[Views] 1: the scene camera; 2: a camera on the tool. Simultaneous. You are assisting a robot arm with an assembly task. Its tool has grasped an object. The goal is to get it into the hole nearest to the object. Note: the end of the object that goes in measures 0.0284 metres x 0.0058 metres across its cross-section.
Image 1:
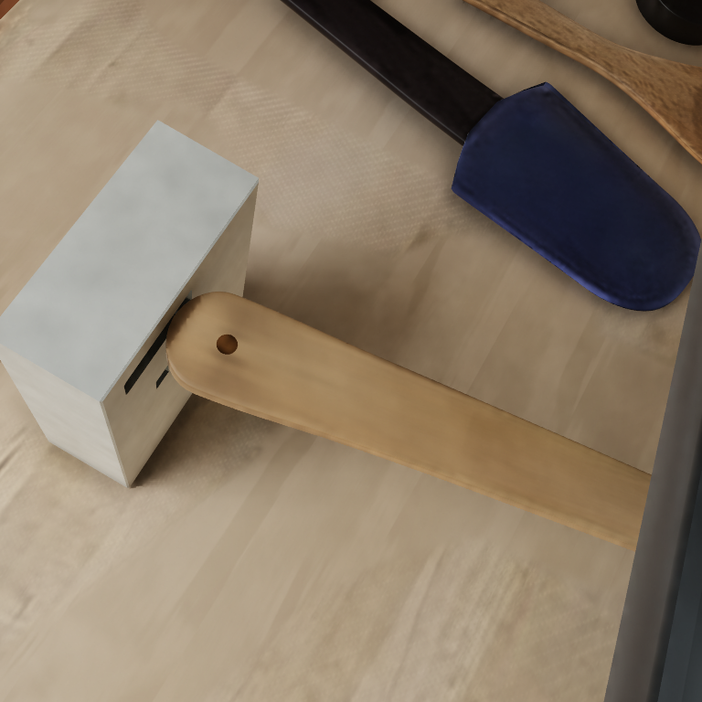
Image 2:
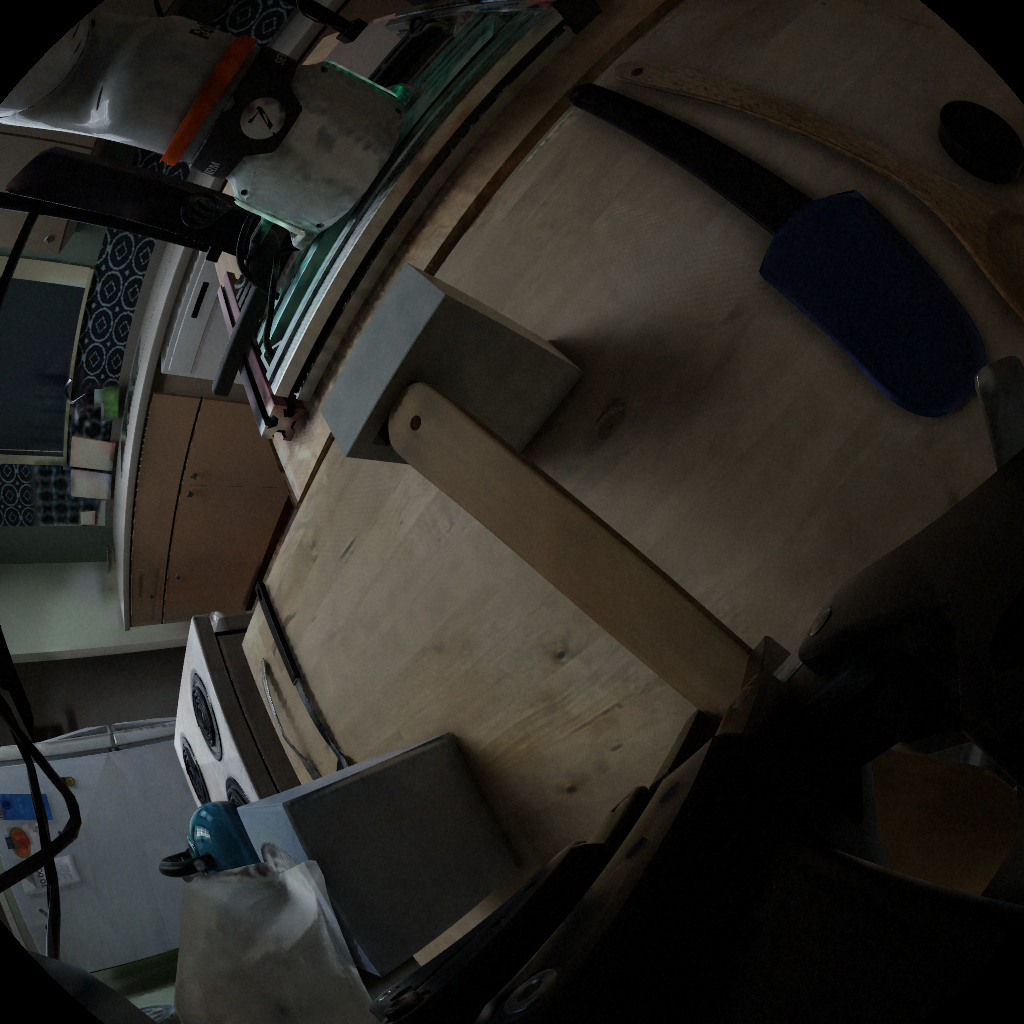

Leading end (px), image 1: [170, 325]
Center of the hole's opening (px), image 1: [159, 341]
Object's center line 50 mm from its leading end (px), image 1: [346, 396]
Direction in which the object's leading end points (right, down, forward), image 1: [-0.92, -0.37, -0.07]
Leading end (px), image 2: [398, 405]
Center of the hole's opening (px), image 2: [398, 414]
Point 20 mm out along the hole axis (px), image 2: [421, 446]
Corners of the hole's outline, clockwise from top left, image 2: [410, 379], [427, 384], [388, 446], [370, 444]
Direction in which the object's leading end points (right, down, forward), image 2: [-0.68, -0.58, 0.45]
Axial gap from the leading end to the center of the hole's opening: 0.8 mm
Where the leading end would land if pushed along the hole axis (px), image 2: [397, 404]
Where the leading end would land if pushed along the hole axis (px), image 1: [168, 324]
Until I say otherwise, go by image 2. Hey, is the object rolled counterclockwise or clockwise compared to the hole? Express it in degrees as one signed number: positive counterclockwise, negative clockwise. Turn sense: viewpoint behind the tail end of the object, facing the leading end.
1
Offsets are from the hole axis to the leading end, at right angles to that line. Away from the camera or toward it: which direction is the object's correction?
Away from the camera.
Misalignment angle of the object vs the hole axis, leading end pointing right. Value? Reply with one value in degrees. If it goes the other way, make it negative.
-10
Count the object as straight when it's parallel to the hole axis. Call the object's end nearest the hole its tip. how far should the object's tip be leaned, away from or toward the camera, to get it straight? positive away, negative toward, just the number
-3°
